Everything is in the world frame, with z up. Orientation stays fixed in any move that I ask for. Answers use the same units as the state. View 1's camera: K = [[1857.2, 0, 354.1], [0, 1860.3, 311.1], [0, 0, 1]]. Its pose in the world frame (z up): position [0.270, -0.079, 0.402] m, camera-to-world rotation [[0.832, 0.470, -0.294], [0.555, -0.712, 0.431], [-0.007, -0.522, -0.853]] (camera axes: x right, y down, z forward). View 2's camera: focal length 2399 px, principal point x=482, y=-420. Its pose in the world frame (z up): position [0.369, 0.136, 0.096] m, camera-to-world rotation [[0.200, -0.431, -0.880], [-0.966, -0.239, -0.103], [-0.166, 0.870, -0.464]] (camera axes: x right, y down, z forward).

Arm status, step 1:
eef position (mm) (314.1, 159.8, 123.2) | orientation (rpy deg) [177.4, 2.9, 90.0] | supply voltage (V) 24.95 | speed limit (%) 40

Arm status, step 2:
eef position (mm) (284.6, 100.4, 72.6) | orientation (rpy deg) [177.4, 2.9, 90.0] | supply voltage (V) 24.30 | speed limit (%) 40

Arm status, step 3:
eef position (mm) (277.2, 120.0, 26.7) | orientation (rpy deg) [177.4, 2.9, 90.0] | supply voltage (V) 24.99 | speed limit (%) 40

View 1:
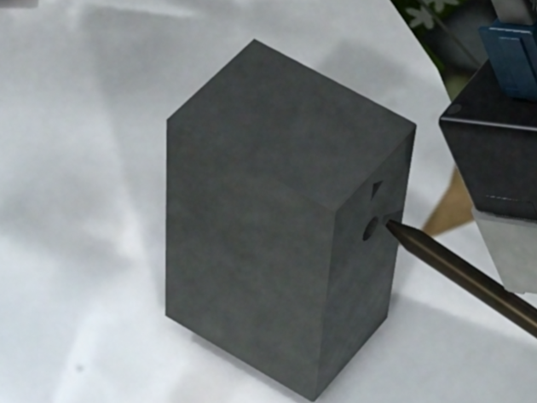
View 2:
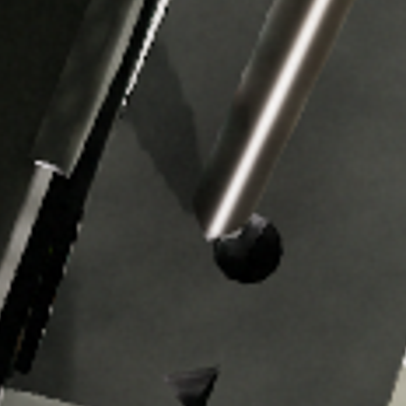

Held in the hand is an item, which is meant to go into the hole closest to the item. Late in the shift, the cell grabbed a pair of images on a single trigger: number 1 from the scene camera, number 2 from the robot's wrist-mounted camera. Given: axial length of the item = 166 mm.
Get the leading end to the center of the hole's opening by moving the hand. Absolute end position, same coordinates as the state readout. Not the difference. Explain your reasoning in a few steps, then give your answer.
Now at (277.2, 120.0, 26.7)
Move by (-2.2, -3.8, 0.6)
x: 277.2 - 2.2 = 275.0
y: 120.0 - 3.8 = 116.2
z: 26.7 + 0.6 = 27.3
=> (275.0, 116.2, 27.3)
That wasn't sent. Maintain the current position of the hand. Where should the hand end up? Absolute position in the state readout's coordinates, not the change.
(277.2, 120.0, 26.7)
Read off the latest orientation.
[177.4, 2.9, 90.0]
